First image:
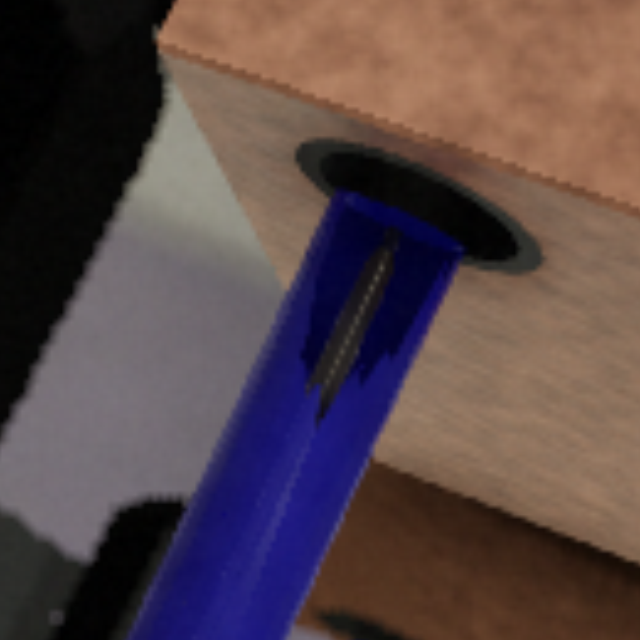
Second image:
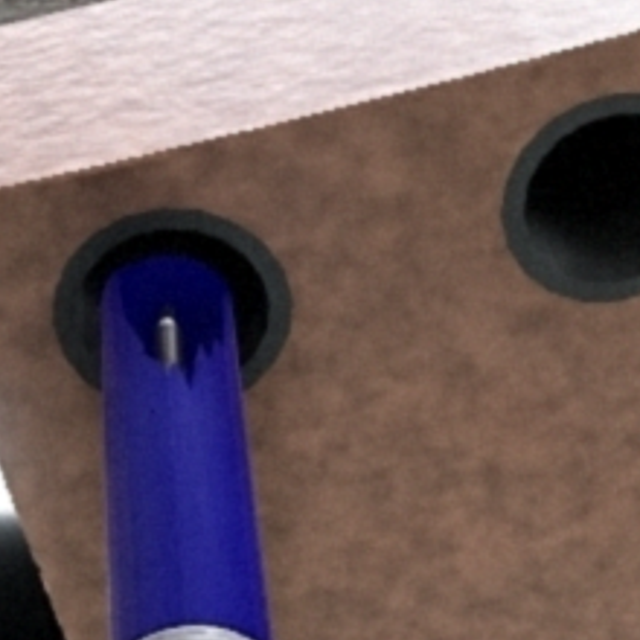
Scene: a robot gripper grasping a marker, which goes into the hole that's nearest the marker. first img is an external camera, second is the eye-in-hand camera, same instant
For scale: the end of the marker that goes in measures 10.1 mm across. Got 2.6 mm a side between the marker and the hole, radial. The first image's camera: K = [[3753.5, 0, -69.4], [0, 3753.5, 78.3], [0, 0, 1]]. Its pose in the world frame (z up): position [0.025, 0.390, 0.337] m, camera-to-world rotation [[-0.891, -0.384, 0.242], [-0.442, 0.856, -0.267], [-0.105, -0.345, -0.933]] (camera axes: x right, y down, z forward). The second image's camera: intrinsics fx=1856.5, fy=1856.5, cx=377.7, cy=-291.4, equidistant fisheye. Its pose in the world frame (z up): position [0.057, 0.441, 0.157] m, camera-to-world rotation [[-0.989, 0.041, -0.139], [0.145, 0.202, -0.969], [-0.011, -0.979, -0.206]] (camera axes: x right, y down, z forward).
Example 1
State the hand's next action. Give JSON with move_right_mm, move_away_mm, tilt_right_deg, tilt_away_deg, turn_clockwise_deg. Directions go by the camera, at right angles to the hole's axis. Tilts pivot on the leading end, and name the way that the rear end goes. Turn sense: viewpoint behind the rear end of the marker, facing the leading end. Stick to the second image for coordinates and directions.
{"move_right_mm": 0.5, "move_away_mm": 2.3, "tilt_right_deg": 1, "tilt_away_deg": -8, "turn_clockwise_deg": 0}
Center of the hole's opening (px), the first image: (418, 207)
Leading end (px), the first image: (399, 221)
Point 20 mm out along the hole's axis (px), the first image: (301, 455)
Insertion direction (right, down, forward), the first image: [0.44, -0.86, 0.27]
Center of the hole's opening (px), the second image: (172, 313)
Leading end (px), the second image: (166, 302)
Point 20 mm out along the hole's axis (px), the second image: (186, 453)
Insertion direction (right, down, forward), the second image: [-0.14, -0.20, 0.97]
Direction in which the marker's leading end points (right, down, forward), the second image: [-0.14, -0.34, 0.93]
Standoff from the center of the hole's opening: 2 mm
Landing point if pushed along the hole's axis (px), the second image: (164, 289)
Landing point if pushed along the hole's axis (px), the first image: (412, 194)
